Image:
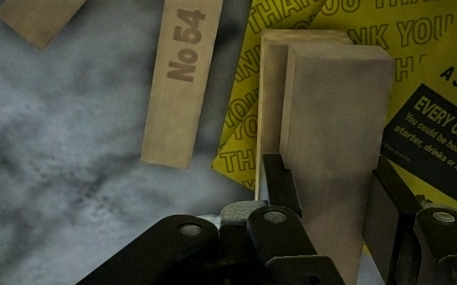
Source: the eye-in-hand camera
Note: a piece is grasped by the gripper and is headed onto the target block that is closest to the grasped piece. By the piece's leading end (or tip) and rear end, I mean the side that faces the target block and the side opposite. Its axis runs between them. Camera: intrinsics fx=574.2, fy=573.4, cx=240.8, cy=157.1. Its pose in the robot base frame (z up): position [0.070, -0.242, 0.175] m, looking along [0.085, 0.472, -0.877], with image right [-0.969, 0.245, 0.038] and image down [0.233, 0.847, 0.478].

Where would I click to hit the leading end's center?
(319, 167)
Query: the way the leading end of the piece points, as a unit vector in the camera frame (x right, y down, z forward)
[-0.05, -0.44, 0.90]
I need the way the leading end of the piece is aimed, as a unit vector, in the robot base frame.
[0.02, 0.04, -1.00]
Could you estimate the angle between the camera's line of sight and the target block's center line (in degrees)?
30°
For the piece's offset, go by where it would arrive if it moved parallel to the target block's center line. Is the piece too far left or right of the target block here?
right
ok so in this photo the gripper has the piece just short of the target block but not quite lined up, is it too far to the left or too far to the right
too far to the right
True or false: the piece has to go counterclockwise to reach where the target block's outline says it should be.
True.
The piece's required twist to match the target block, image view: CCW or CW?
CCW
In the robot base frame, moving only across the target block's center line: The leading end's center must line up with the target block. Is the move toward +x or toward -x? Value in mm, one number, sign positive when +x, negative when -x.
5.1
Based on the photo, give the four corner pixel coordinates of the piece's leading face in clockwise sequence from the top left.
(288, 41), (380, 45), (344, 270), (268, 269)
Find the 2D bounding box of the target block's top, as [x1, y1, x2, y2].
[254, 42, 356, 260]
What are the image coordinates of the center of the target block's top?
(300, 162)
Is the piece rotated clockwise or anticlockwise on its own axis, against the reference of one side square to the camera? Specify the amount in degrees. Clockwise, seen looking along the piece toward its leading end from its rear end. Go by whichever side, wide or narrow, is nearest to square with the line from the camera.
clockwise, 25°
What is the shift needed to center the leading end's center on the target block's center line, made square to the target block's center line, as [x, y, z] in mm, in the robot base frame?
[5.1, 0.2, 0.0]
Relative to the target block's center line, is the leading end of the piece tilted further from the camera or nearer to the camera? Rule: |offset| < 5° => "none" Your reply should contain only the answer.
none
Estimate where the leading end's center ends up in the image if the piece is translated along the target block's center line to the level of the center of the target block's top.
(316, 158)
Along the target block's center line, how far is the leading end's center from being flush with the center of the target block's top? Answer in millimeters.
5.9 mm
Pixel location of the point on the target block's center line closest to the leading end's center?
(302, 172)
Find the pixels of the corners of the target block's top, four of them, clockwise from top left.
(263, 42), (356, 43), (330, 259), (254, 260)
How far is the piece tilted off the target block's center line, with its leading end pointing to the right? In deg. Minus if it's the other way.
-1
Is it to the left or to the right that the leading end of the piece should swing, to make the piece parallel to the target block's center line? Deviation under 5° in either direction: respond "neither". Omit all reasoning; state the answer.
neither
